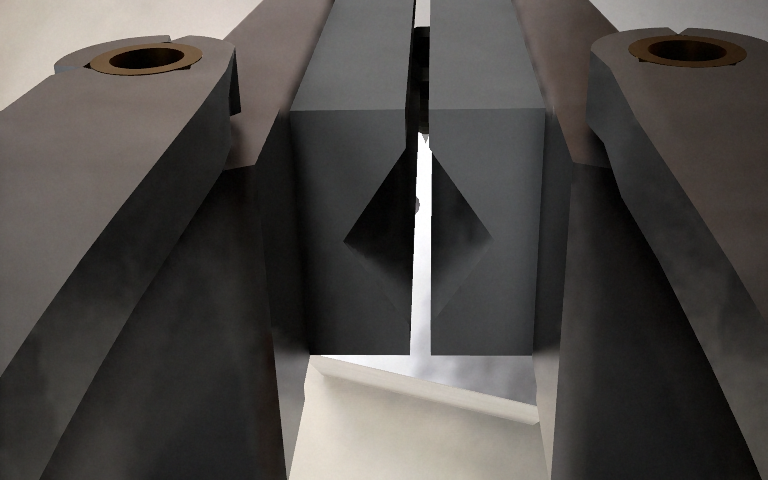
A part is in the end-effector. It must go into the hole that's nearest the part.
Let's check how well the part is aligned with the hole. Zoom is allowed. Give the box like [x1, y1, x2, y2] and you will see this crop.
[270, 0, 540, 270]
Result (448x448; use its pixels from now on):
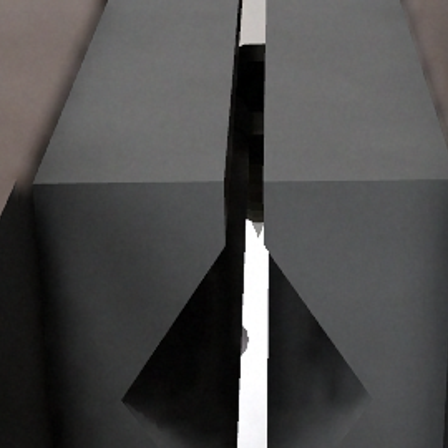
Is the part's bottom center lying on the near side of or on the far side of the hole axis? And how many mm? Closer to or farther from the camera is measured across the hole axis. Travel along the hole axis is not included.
0.2 mm to the far side
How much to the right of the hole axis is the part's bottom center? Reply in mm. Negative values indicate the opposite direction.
3.9
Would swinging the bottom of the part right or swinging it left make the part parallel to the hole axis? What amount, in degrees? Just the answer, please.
0 degrees
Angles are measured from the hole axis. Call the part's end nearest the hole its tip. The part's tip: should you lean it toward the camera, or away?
away
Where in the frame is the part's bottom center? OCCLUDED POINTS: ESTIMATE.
(258, 239)
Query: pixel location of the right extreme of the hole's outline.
(248, 338)
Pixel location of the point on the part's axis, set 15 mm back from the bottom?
(257, 162)
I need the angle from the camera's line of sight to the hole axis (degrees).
17
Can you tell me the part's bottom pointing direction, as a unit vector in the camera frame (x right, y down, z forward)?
[0.05, 0.32, 0.95]
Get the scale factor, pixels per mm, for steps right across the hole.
9.2
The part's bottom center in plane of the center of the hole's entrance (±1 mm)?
no
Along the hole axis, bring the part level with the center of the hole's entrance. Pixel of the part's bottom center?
(260, 336)
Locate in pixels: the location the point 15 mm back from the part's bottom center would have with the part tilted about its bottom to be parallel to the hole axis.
(257, 173)
